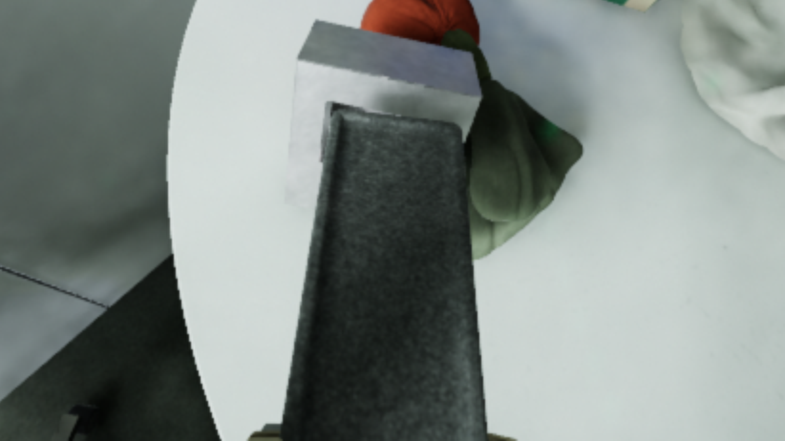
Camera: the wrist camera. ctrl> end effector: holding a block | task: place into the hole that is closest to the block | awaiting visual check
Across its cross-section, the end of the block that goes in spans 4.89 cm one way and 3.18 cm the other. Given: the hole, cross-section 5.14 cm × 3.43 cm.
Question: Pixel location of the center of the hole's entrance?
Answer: (377, 144)
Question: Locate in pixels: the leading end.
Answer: (392, 141)
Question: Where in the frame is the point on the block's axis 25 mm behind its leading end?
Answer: (390, 193)
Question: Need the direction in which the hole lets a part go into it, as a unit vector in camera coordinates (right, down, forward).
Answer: [0.06, -0.62, 0.79]
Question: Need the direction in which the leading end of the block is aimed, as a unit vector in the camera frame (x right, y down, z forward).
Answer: [0.05, -0.79, 0.62]
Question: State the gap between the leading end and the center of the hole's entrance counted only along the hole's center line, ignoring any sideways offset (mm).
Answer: 18.7
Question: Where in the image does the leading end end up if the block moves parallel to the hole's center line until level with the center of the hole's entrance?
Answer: (394, 116)
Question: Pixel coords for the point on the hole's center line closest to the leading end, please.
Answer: (374, 170)
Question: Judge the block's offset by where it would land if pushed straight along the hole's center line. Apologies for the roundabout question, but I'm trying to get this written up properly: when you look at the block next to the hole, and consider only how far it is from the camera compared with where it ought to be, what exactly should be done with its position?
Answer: Move it farther from the camera
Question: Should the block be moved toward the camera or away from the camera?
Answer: away from the camera
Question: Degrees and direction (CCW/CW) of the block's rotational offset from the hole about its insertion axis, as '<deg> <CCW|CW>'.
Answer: 3 CCW
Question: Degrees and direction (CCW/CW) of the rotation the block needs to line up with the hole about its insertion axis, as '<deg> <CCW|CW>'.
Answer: 3 CW
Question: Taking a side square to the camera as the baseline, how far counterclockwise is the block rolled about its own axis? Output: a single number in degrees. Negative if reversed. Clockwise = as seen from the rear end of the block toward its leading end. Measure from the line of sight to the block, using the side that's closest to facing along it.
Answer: -7
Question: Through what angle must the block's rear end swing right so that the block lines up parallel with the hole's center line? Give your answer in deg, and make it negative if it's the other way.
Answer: -2
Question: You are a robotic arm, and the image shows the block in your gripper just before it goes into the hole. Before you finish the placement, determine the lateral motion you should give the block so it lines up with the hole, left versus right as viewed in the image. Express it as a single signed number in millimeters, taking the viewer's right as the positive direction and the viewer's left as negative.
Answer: -6.0 mm
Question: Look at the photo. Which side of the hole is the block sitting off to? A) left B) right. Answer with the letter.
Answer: B
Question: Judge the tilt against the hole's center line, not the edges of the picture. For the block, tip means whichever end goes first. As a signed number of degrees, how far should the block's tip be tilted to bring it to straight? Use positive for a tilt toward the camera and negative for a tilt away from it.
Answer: -14°
